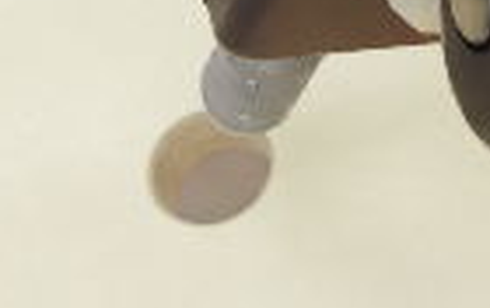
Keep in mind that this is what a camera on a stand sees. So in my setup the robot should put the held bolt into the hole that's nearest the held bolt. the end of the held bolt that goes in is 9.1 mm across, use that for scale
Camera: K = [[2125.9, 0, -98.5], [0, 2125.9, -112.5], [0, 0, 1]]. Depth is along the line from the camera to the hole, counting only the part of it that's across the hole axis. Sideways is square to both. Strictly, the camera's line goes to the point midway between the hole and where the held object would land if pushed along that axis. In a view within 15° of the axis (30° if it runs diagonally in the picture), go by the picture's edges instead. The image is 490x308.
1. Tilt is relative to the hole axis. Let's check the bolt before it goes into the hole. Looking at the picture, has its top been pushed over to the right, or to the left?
Right

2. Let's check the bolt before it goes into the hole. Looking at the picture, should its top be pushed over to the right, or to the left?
Left

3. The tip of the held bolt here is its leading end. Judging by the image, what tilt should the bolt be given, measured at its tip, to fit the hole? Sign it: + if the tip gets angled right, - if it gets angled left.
22°

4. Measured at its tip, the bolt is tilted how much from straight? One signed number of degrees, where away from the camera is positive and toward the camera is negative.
+18°

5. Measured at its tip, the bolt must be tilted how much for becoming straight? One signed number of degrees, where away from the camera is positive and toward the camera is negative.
-18°

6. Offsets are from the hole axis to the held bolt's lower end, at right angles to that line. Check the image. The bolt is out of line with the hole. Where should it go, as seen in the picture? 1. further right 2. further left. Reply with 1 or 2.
2
